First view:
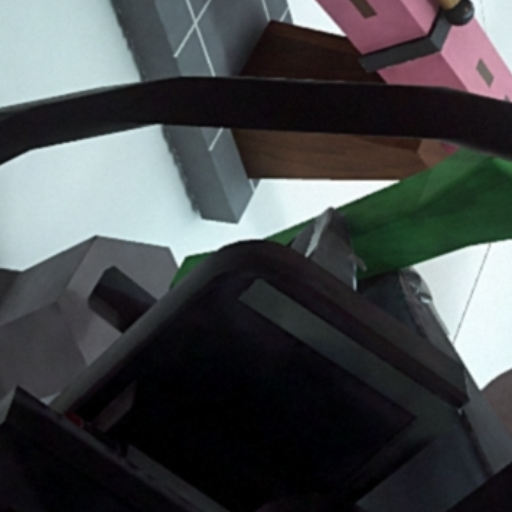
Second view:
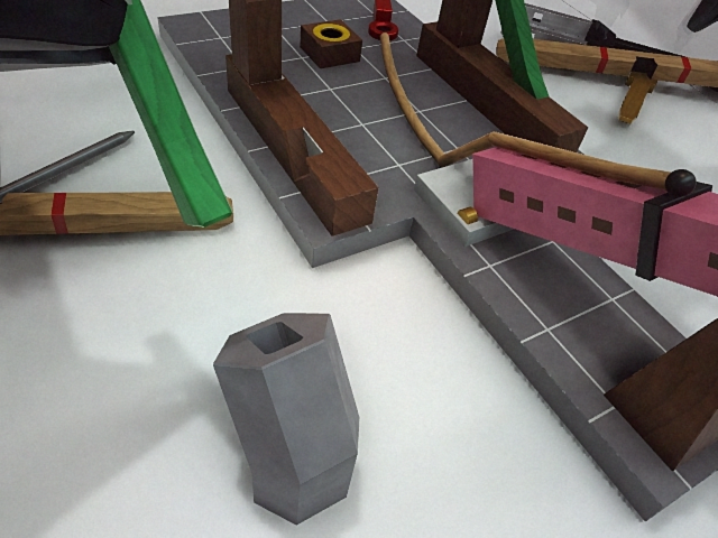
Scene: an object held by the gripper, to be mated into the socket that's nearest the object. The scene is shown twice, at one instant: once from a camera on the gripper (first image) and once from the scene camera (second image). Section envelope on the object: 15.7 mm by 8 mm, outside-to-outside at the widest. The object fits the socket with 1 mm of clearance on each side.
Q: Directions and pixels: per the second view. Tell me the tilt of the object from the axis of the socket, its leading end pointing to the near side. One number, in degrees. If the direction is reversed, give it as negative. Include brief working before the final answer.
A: If it were straight, the object would be seen about 81° from end-on
It's seen about 83° from end-on
Its back end leans 83 - 81 = 2° to the far side, so its leading end points to the near side
So: 2

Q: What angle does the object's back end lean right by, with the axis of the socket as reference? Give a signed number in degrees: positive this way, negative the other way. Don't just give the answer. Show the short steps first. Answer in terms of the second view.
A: Leading end at (209, 221)
30 mm back along its center line: (152, 90)
If it were straight, that would be at (164, 86)
The difference has a component of 12.0 px left
At about 4.87 px/mm, that's 12.0 / 4.87 = 2.5 mm
Its back end leans asin(2.5 / 30) = 5° that way, so its leading end points right
So: -5

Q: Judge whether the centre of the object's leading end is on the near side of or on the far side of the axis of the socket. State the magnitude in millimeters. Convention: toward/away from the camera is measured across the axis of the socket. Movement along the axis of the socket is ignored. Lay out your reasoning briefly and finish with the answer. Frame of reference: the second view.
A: The second view: leading end at (209, 221), socket at (273, 337)
The first view: leading end at (211, 297), socket at (133, 311)
Let g be the gap along the axis, d the offset away from the second view's camera, and s the offset to the right in the second view
s ≈ -5.8 mm
In the second view it looks 29.4 mm out along the axis: 0.93 g + 0.36 d + 0.01 s = 29.4
In the first view it looks 2.8 mm across the axis (down is positive): -0.92 d - 0.38 s = 2.8
Solving: g = 31.9 mm, d = -0.6 mm
So: near side, 0.6 mm

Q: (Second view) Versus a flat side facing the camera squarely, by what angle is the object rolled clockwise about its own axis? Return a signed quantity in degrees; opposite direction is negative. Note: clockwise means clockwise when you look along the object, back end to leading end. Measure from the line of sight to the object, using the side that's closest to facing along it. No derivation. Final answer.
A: -13

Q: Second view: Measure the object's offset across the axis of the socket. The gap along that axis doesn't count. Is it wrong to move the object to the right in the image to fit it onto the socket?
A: No

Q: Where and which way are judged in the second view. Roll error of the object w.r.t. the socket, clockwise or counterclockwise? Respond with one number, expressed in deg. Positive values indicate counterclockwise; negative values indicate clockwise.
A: 3
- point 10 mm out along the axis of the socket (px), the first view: (161, 299)
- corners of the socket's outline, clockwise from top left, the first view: (109, 262), (179, 317), (156, 360), (84, 304)
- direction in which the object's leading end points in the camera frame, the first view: [-0.58, 0.27, 0.77]
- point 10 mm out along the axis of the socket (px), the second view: (261, 300)
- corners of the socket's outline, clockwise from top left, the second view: (244, 335), (279, 320), (305, 338), (266, 355)
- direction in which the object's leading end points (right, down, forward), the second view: [0.33, 0.90, 0.28]
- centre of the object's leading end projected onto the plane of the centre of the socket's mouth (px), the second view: (250, 345)
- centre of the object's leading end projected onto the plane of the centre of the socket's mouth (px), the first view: (116, 334)

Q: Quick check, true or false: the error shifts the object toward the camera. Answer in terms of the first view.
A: True

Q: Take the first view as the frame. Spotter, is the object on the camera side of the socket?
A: Yes
